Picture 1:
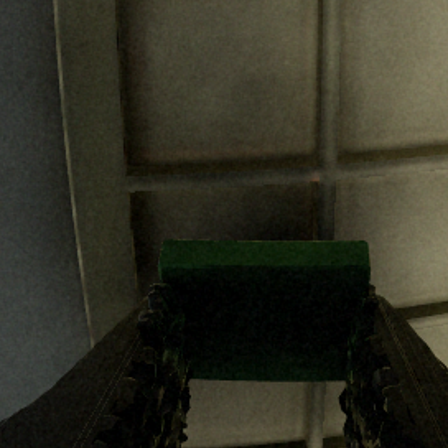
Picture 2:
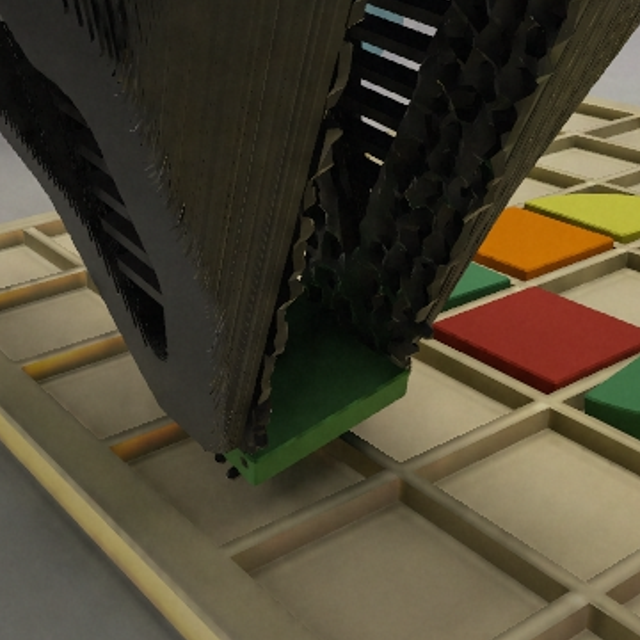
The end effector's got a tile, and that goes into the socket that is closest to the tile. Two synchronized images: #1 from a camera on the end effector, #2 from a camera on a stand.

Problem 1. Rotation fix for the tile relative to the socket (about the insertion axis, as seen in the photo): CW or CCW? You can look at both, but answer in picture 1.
CW
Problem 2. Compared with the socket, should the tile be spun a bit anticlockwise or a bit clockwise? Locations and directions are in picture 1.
clockwise
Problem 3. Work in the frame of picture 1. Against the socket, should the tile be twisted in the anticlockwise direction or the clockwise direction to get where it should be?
clockwise
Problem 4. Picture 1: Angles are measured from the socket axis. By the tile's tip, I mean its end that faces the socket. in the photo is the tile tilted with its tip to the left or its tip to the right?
right
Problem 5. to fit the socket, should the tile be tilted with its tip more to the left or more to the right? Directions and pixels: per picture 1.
left
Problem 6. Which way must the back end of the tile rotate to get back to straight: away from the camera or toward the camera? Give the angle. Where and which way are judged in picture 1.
Toward the camera, 14°
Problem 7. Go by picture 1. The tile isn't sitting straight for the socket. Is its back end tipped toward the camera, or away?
Away
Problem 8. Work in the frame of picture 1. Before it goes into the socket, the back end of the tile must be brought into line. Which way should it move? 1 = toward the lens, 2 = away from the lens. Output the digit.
1
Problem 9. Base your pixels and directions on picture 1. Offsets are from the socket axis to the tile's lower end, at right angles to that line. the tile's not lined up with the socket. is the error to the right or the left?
to the right
